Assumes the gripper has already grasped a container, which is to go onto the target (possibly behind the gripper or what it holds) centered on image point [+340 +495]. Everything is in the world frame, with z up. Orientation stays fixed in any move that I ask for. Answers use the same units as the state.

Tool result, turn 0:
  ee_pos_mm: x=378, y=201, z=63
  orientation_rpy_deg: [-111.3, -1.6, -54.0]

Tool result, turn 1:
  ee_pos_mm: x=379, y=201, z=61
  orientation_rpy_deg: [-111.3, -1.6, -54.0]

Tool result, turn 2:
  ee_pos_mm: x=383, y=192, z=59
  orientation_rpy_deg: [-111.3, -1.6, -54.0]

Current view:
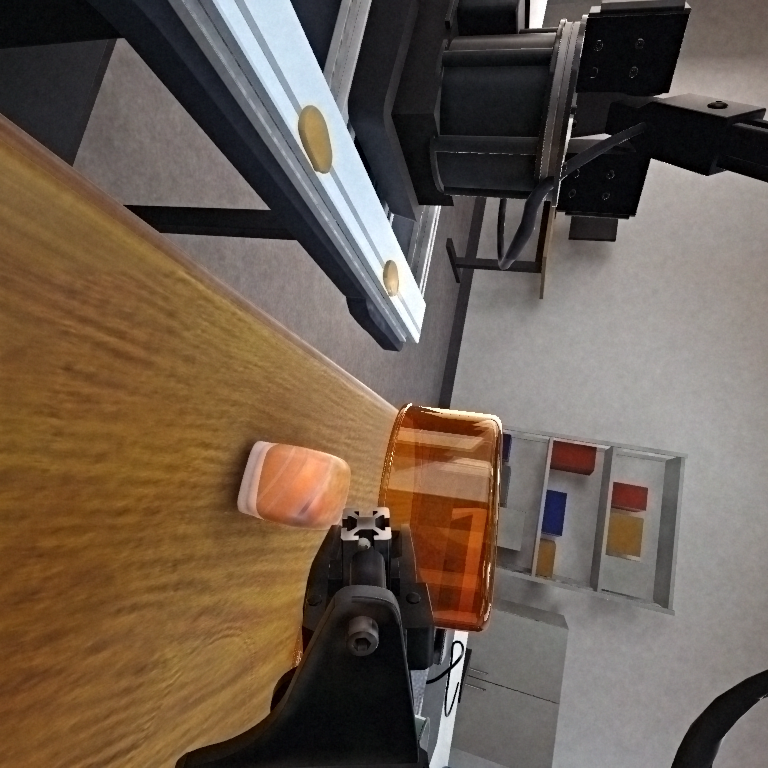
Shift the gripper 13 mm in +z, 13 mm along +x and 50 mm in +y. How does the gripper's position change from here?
x=13, y=50, z=13
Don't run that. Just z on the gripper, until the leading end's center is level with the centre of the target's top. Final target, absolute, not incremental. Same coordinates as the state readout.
x=383, y=192, z=37
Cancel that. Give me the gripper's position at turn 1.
x=379, y=201, z=61
